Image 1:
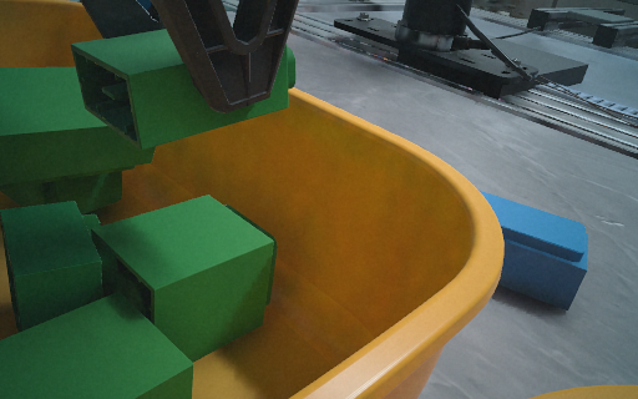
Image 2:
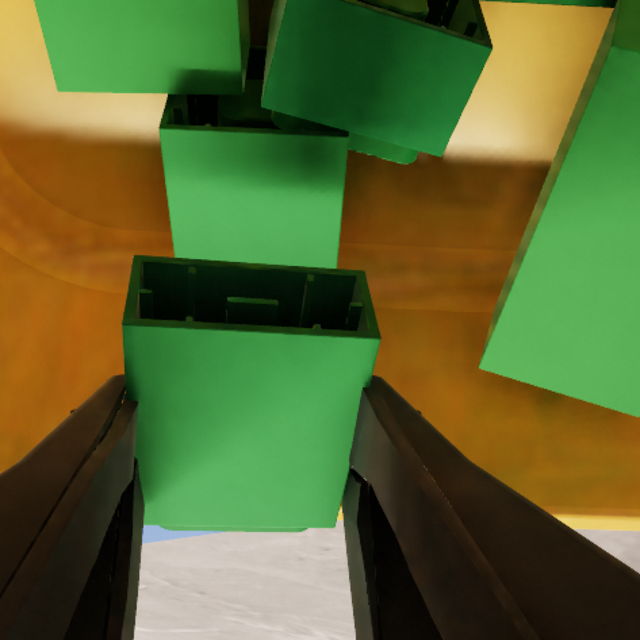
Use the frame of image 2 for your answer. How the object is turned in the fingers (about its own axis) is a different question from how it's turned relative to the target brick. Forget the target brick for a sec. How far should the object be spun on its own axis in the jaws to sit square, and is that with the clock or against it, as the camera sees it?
2 degrees against the clock
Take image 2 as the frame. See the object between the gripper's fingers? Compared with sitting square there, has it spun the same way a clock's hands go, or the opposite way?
It has spun the same way as a clock's hands, by 2°.
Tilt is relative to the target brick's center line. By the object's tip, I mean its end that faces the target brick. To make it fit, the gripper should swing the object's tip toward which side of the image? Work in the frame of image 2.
Right
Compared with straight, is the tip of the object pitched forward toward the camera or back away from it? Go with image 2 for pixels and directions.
The tip is pitched back away from the camera.
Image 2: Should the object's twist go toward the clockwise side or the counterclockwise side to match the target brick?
counterclockwise
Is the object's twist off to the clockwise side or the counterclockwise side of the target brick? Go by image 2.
clockwise
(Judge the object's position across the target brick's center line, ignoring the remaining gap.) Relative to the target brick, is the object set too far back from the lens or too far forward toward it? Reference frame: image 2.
Too far forward toward the lens, 1 mm.
